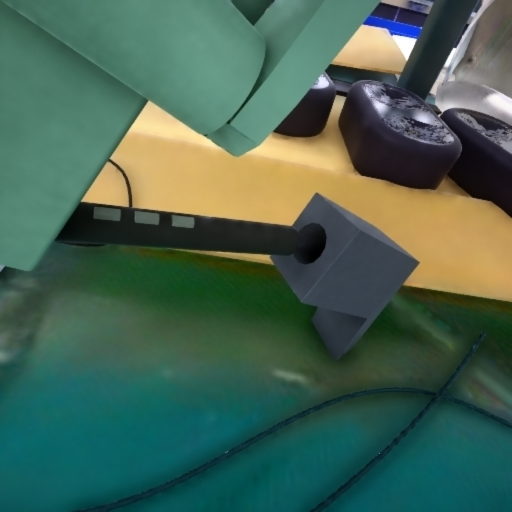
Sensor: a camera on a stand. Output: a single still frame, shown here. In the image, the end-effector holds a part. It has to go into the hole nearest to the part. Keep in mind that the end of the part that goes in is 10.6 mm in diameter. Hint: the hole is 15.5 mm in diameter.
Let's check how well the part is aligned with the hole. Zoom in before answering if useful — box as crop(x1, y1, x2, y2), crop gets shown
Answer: crop(160, 140, 350, 330)
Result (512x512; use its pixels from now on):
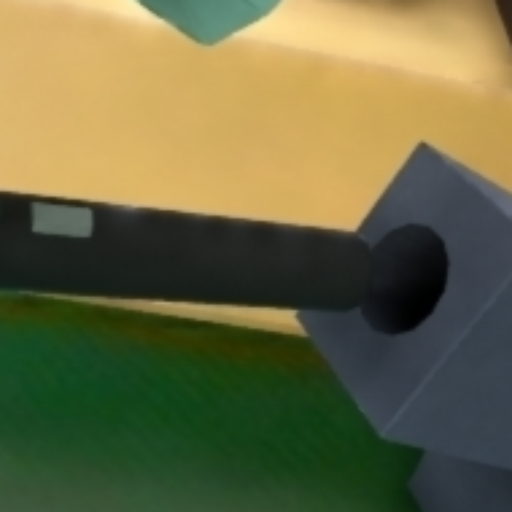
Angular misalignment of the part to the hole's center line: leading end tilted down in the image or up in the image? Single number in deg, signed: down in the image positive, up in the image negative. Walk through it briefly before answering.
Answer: Leading end at x=355, y=272
30 mm back along its center line: x=132, y=252
If it were straight, that would be at x=165, y=194
The difference has a component of 67.5 px down in the image
At about 9.12 px/mm, that's 67.5 / 9.12 = 7.4 mm
Its tail end leans asin(7.4 / 30) = 14° that way, so its leading end points up in the image
Answer: -14
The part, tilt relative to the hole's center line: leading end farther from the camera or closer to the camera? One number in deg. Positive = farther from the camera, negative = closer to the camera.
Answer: -9
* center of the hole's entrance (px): x=401, y=278
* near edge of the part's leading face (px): x=377, y=283
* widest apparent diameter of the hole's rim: 117 px
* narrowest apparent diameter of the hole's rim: 83 px
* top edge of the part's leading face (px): x=363, y=231
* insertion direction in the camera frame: [0.75, 0.25, 0.62]
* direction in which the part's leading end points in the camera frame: [0.89, 0.05, 0.46]
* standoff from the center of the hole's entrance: 7.5 mm
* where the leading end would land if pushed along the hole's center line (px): x=393, y=287
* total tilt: 17°
